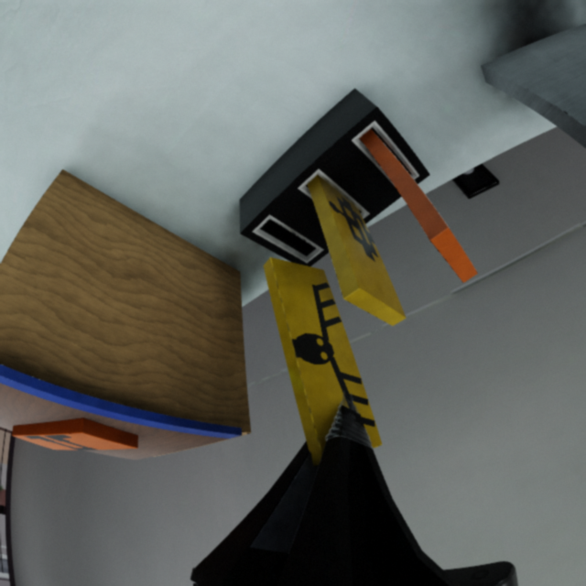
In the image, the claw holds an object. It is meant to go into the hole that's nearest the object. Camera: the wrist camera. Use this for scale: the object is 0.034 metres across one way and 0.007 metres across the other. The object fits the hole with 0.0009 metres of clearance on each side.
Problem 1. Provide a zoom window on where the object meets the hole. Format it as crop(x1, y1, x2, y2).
crop(160, 180, 440, 460)
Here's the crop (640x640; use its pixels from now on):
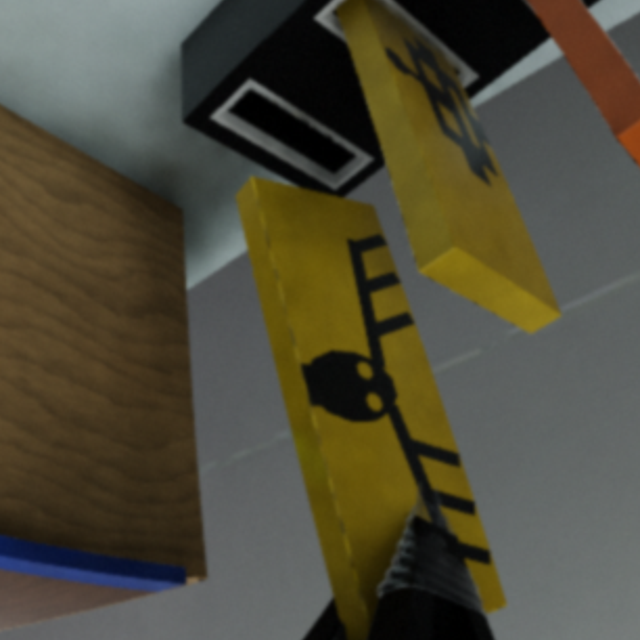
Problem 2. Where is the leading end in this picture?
(307, 199)
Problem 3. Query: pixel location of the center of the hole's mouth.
(296, 138)
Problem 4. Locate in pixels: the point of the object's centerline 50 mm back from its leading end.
(371, 413)
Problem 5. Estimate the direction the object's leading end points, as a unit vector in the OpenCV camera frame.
[-0.24, -0.83, 0.50]
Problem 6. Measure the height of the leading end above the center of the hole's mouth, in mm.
19.7 mm
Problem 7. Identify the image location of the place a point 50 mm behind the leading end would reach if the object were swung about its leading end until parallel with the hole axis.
(347, 407)
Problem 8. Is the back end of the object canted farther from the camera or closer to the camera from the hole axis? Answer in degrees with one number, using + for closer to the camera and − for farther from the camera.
-7
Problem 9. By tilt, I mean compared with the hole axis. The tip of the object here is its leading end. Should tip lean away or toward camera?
away
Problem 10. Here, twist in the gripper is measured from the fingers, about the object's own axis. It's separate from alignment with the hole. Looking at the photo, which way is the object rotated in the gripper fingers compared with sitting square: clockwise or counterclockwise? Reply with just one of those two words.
counterclockwise
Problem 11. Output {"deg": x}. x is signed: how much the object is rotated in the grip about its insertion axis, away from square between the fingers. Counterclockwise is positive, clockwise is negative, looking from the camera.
{"deg": 6}
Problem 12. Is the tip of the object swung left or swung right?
It's swung left.
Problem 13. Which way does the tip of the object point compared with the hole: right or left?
Left
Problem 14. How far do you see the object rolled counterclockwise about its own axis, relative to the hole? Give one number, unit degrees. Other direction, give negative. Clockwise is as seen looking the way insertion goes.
10
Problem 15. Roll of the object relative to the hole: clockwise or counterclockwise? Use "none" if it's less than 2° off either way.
counterclockwise
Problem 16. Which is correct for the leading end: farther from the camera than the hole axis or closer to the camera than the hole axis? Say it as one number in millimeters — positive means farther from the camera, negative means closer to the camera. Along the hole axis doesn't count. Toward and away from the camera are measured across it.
0.1
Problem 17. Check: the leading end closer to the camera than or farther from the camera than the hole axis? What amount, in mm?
farther, 0.1 mm
